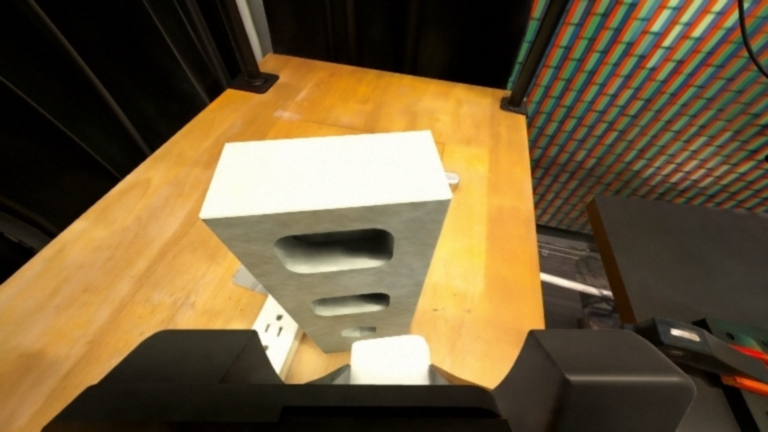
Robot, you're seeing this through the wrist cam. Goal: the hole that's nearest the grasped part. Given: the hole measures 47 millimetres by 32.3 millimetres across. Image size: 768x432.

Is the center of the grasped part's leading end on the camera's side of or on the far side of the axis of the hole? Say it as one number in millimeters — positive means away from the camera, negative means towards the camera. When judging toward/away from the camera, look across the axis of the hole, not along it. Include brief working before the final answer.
Leading end at x=390, y=347, hole at x=351, y=305
Gap along the axis ≈ 25.1 mm
Pushed straight in, it lands at x=385, y=303
Its miss has a component of 1.9 px away from the camera
Scale that way ≈ 0.54 px/mm
Offset = 1.9 / 0.54 = 3.5 mm
Answer: 3.5
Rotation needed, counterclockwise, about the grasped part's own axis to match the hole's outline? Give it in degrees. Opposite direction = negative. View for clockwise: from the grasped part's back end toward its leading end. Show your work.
Across its leading end, its midline runs from x=356, y=350 to x=426, y=342
Matched to the hole, that would run from x=353, y=346 to x=427, y=347
So it's rolled about 17° counterclockwise
Answer: -17
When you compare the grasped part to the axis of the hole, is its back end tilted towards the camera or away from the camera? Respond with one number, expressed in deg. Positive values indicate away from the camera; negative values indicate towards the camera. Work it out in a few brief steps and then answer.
If it were straight, the grasped part would be seen about 80° from end-on
It's seen about 70° from end-on
Its back end leans 80 - 70 = 10° towards the camera, so its leading end points away from the camera
Answer: -10
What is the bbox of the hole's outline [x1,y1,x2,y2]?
[309, 292, 389, 315]
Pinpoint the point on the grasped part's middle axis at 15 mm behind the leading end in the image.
x=390, y=376
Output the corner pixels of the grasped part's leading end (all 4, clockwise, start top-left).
x=347, y=341, x=421, y=332, x=431, y=351, x=364, y=358
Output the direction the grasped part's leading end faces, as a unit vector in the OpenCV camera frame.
[0.01, -0.69, 0.72]
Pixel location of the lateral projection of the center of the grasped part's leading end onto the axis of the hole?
x=353, y=350
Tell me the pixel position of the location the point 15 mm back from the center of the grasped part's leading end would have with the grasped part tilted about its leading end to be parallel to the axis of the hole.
x=394, y=377
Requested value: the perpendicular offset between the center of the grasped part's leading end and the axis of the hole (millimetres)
21.4 mm
